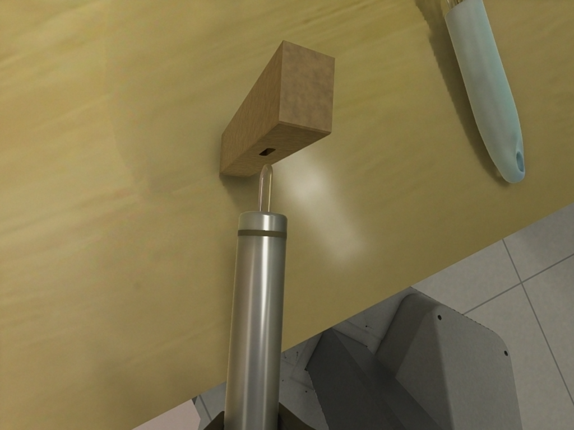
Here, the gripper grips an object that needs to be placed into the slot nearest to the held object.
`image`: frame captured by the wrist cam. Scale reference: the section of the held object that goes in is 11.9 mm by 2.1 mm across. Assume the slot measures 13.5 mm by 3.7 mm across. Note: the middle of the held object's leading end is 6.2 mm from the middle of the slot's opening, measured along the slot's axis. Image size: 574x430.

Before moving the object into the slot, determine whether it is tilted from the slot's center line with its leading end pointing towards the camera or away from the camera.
away
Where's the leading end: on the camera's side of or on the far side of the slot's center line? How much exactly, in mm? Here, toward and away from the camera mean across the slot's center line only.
camera's side, 4.4 mm
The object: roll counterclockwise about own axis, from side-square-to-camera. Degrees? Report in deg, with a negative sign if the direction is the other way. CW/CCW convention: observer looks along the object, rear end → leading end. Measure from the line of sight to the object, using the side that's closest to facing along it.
-20
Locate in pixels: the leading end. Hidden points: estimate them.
(266, 164)
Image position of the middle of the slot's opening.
(266, 152)
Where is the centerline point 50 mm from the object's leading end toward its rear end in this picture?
(259, 290)
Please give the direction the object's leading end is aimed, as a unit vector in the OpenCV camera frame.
[0.05, -0.99, 0.14]
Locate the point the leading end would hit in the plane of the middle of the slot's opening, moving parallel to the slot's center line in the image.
(267, 149)
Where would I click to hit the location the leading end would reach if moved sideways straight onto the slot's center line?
(266, 166)
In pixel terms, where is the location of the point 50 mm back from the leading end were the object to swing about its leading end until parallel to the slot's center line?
(259, 288)
